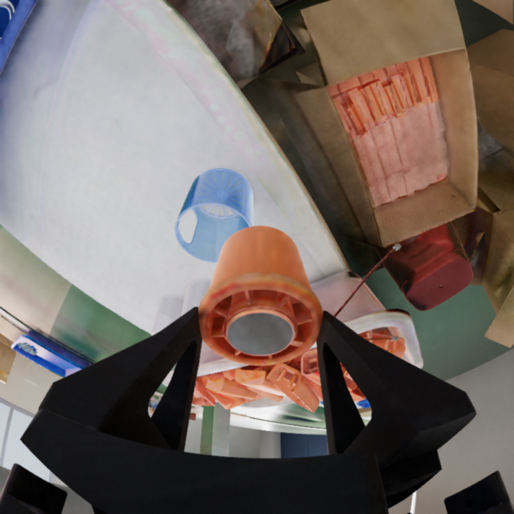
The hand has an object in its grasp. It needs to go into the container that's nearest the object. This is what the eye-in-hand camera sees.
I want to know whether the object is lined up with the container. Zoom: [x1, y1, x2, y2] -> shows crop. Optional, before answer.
[80, 120, 370, 410]
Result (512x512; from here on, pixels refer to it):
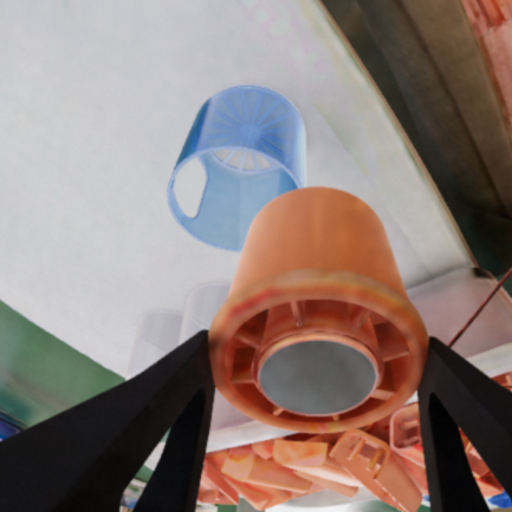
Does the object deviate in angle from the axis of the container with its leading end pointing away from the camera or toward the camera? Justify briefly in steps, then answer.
Leading end at (316, 250)
50 mm back along its center line: (317, 355)
If it were straight, that would be at (317, 380)
The difference has a component of 21.0 px toward the camera
At about 1.77 px/mm, that's 21.0 / 1.77 = 11.9 mm
Its rear end leans asin(11.9 / 50) = 14° that way, so its leading end points away from the camera
Answer: Away
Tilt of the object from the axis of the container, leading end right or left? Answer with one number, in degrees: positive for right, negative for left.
+2
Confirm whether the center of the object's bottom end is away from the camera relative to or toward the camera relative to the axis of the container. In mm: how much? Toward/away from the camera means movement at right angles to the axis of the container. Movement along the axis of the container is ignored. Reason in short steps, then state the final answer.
Leading end at (316, 250), container at (235, 204)
Gap along the axis ≈ 26.5 mm
Pushed straight in, it lands at (316, 200)
Its miss has a component of 11.8 px toward the camera
Scale that way ≈ 1.91 px/mm
Offset = 11.8 / 1.91 = 6.2 mm
Answer: Toward, 6.2 mm
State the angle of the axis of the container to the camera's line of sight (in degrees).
42°
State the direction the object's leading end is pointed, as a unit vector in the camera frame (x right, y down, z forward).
[0.00, -0.53, 0.85]
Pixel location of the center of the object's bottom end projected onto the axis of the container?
(226, 253)
